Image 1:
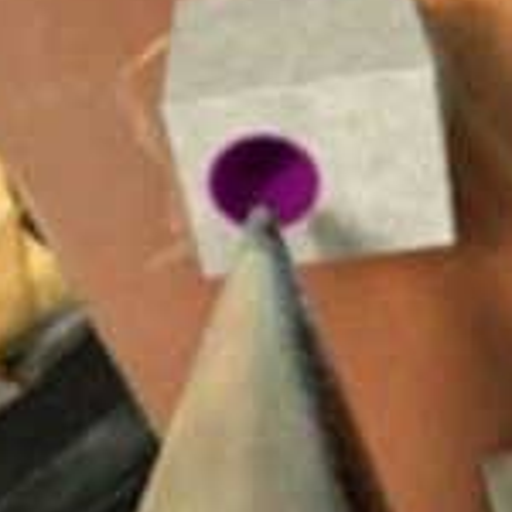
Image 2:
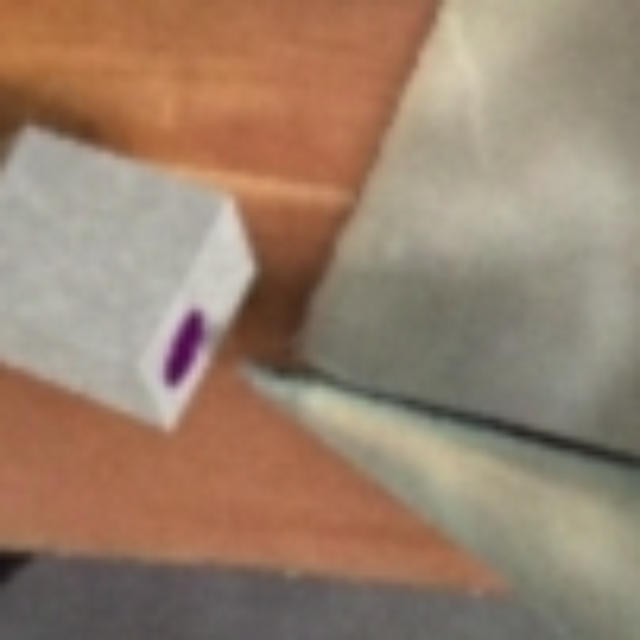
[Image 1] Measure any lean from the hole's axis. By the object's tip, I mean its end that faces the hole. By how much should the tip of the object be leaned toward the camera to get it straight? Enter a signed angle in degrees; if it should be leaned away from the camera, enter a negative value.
-5°
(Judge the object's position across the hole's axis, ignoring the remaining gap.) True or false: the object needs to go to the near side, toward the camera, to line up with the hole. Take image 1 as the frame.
False
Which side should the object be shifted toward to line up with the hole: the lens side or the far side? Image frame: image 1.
the far side
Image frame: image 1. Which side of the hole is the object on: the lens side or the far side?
the lens side
